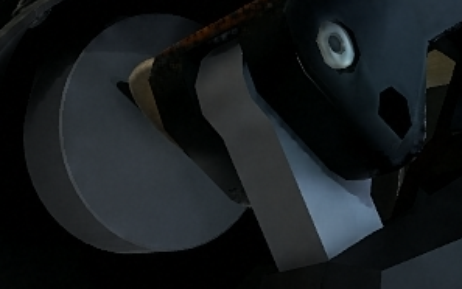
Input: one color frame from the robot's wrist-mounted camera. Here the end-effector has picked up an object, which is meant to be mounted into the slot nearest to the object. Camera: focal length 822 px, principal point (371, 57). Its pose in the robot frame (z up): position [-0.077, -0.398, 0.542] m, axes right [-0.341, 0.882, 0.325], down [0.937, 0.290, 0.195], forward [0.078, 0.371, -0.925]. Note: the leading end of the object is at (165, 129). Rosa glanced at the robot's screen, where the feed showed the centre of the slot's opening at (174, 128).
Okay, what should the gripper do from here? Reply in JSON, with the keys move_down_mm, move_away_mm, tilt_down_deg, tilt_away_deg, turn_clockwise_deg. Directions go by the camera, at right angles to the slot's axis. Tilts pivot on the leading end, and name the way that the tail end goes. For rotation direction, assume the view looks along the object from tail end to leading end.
{"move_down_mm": 0.4, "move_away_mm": 4.6, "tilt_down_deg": 1, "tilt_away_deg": 3, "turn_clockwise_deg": 0}
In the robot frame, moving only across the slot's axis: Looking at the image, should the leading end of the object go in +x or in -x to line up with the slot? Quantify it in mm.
1.0 mm -x
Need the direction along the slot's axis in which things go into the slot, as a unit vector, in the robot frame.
[0.48, -0.33, -0.81]
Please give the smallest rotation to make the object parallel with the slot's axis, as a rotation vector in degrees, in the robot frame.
[-3, -1, -1]
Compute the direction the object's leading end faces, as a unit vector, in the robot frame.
[0.47, -0.27, -0.84]
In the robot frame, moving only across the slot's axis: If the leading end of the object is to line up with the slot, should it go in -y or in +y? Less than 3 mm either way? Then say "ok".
+y
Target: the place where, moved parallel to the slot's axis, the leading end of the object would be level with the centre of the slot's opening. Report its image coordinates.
(164, 130)
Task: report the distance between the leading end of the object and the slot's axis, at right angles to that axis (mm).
4.6
